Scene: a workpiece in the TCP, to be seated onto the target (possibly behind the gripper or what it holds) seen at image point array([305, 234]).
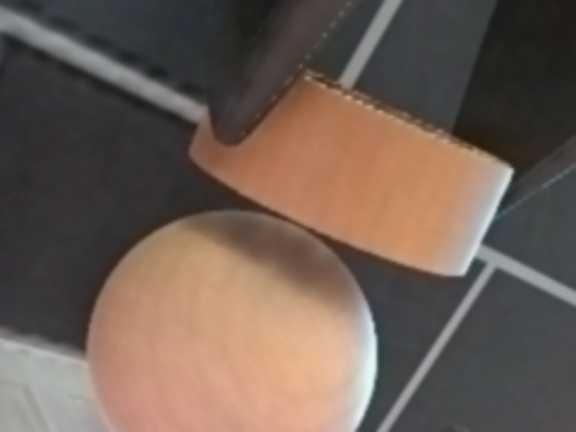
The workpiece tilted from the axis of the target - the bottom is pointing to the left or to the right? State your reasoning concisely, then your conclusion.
Bottom at (330, 211)
10 mm back along its center line: (359, 142)
If it were straight, that would be at (368, 147)
The difference has a component of 10.2 px to the left
At about 7.45 px/mm, that's 10.2 / 7.45 = 1.4 mm
Its top leans asin(1.4 / 10) = 8° that way, so its bottom points to the right
=> right

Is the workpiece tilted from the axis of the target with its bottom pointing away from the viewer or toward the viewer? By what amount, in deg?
0°

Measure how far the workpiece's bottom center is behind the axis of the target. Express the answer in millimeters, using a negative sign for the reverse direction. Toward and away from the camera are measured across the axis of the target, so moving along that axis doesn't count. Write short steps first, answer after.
Bottom at (330, 211), target at (305, 234)
Gap along the axis ≈ 4.4 mm
Pushed straight on, it lands at (314, 238)
Its miss has a component of 1.7 px away from the viewer
Scale that way ≈ 1.29 px/mm
Offset = 1.7 / 1.29 = 1.3 mm
=> 1.3
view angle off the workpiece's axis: 82°
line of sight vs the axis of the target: 80°
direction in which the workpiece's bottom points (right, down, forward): [-0.40, 0.87, 0.29]
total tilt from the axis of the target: 8°
